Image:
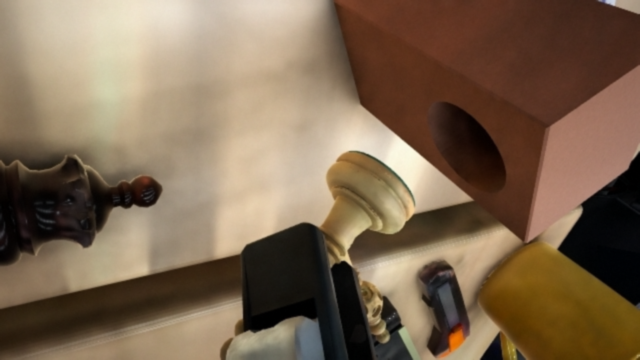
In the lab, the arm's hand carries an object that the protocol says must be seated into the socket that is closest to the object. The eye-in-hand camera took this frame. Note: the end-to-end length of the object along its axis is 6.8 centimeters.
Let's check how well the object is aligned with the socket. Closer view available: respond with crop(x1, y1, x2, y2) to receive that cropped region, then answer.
crop(230, 0, 580, 350)
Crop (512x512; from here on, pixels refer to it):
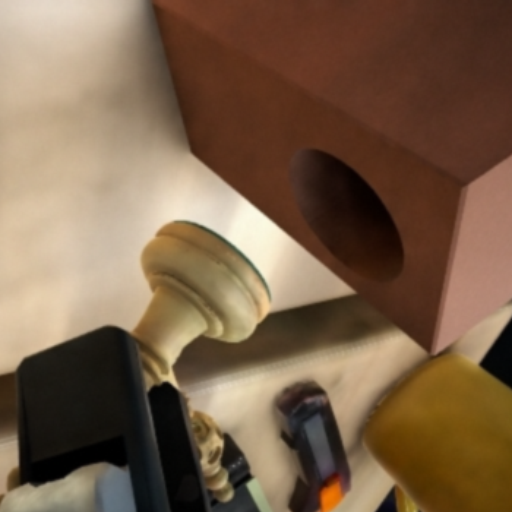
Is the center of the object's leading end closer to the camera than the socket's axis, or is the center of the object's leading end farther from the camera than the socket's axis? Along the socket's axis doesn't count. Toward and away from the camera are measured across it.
farther
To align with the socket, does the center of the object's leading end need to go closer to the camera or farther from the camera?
closer
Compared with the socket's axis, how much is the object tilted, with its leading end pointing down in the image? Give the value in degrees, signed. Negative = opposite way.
-15
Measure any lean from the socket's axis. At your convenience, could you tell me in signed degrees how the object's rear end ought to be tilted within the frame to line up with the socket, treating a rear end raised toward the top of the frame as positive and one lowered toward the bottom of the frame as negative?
+15°
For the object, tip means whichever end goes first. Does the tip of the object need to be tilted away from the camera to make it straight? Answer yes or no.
no
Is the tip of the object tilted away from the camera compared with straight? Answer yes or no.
yes
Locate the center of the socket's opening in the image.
[341, 215]
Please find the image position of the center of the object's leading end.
[216, 266]
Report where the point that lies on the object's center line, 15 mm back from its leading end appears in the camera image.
[173, 317]
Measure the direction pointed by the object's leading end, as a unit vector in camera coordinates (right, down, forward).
[0.64, -0.70, 0.31]
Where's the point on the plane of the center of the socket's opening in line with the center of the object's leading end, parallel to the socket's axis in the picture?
[290, 217]
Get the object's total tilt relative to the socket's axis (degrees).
17
